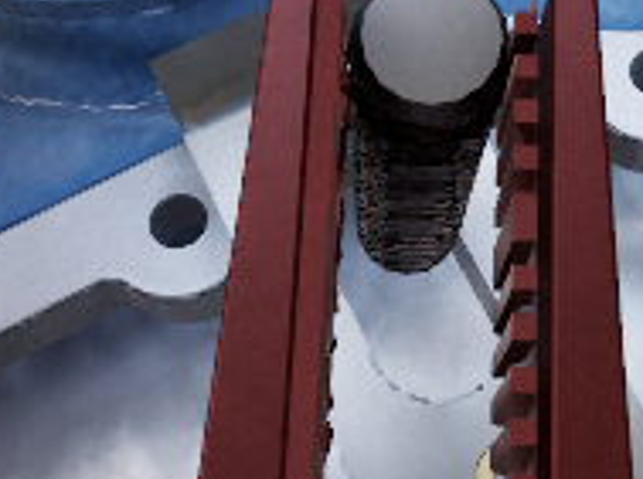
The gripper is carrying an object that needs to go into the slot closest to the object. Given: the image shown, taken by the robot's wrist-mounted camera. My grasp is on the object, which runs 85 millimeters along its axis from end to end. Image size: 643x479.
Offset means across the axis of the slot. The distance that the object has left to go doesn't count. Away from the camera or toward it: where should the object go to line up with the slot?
Toward it
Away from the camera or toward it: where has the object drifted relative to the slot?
Away from it
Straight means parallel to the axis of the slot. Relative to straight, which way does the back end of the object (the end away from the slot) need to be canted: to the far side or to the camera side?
Far side
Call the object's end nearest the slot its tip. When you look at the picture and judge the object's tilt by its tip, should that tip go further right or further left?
The tip should go further right.
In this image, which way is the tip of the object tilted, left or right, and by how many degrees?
Left, 3 degrees
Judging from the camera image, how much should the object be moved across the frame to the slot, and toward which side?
2.9 mm toward the left
